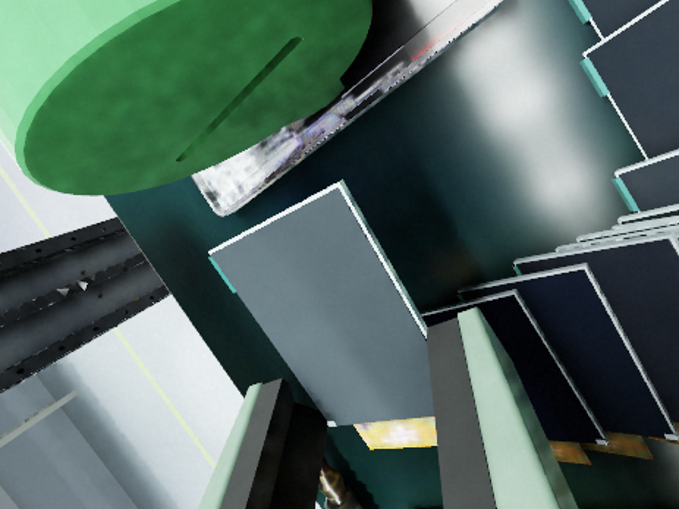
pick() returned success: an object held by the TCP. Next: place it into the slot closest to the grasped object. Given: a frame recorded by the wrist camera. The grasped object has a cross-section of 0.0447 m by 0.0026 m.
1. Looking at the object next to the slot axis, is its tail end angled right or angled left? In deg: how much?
0 deg

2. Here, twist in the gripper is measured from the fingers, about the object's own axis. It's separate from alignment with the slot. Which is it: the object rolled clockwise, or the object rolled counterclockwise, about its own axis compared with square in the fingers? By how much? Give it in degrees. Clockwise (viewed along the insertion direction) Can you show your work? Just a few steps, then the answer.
Across its leading end, its midline runs from (205, 253) to (338, 179)
Square in the fingers, that would run from (196, 259) to (344, 175)
So it's rolled about 8° counterclockwise
So: 8 deg counterclockwise

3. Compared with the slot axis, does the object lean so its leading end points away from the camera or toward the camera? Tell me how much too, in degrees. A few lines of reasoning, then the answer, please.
If it were straight, the object would be seen about 86° from end-on
It's seen about 93° from end-on
Its tail end leans 93 - 86 = 7° away from the camera, so its leading end points toward the camera
So: 7 deg toward

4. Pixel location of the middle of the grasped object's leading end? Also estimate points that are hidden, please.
(262, 221)

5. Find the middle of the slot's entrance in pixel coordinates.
(229, 109)

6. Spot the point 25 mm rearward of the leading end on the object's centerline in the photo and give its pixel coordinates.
(320, 309)

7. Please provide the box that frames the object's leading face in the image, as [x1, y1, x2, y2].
[205, 179, 339, 253]

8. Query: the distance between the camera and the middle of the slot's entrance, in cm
8.5 cm

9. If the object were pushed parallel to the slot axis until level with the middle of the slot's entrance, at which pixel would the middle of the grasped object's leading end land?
(202, 127)
